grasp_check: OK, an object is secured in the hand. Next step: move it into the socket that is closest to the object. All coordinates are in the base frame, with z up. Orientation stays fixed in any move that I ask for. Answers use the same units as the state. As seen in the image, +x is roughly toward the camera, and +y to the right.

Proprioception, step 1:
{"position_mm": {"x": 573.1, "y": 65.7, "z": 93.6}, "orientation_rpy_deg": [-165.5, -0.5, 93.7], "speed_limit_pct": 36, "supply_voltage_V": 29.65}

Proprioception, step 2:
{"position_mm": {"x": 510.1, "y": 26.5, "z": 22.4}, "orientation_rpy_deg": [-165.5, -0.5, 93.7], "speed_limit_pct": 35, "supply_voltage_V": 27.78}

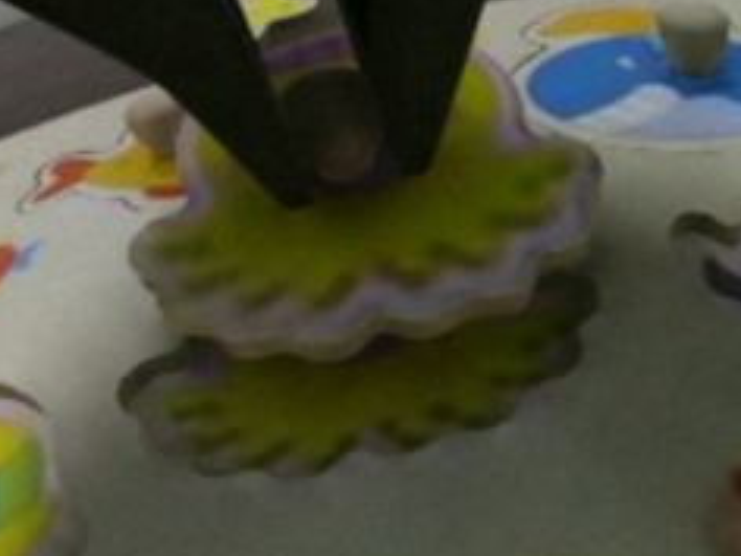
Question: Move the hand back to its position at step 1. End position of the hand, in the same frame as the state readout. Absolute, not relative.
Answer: {"x": 573.1, "y": 65.7, "z": 93.6}

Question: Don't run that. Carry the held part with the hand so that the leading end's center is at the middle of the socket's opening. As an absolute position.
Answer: {"x": 520.9, "y": 21.1, "z": 11.1}
